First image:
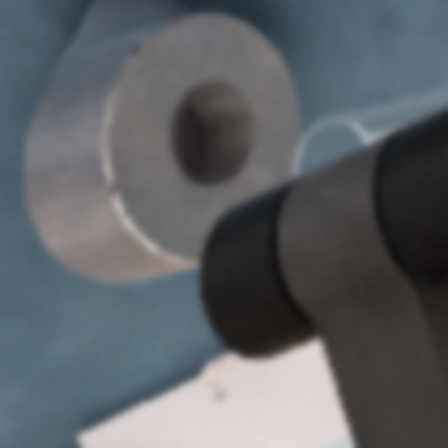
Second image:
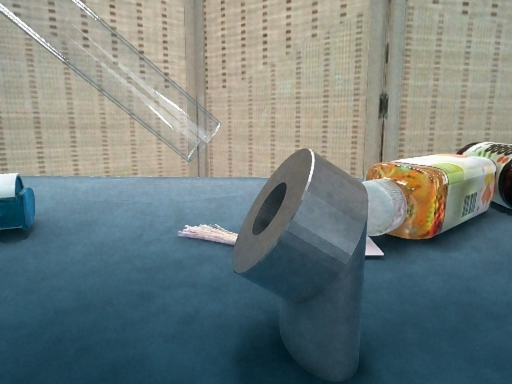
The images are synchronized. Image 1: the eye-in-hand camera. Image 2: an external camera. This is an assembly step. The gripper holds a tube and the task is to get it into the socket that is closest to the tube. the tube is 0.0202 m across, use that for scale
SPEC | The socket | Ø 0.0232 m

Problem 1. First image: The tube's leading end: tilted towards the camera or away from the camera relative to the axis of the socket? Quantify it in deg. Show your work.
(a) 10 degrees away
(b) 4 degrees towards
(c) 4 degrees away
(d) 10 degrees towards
Leading end at x=333, y=165
10 mm back along its center line: x=363, y=159
If it were straight, that would be at x=369, y=156
The difference has a component of 5.9 px towards the camera
At about 3.37 px/mm, that's 5.9 / 3.37 = 1.8 mm
Its back end leans asin(1.8 / 10) = 10° that way, so its leading end points away from the camera
Answer: a
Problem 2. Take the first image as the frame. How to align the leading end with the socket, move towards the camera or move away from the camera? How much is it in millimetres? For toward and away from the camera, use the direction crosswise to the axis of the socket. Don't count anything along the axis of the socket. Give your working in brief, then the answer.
The first image: leading end at x=333, y=165, socket at x=214, y=132
The second image: leading end at x=204, y=142, socket at x=268, y=208
Let g be the gap along the axis, d the offset away from the first image's camera, and s the offset downward in the first image
s ≈ 13.6 mm
In the first image it looks 21.6 mm out along the axis: 0.68 g + 0.73 d - 0.03 s = 21.6
In the second image it looks 34.4 mm out along the axis: 0.96 g + 0.18 d + 0.21 s = 34.4
Solving: g = 33.0 mm, d = -0.6 mm
Answer: Away, 0.6 mm
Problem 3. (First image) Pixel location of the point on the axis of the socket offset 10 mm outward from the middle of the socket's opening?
x=247, y=122
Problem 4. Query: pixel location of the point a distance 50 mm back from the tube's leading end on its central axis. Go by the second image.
x=92, y=49
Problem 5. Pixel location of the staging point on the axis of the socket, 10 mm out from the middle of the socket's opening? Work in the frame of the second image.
x=246, y=195
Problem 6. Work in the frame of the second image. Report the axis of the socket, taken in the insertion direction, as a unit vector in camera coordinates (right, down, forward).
[0.84, 0.50, 0.23]
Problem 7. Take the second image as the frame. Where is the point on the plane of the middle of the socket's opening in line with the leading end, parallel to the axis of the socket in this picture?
x=274, y=185
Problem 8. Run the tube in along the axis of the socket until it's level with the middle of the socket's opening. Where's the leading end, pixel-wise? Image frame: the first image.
x=218, y=195
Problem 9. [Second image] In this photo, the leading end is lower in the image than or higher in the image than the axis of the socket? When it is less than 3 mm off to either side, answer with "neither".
Higher
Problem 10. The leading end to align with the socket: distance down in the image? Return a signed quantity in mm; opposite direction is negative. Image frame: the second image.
9.0
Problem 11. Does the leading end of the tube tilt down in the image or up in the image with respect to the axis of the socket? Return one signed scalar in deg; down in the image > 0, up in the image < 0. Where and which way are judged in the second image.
8
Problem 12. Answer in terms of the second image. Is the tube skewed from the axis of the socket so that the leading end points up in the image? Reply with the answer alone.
No
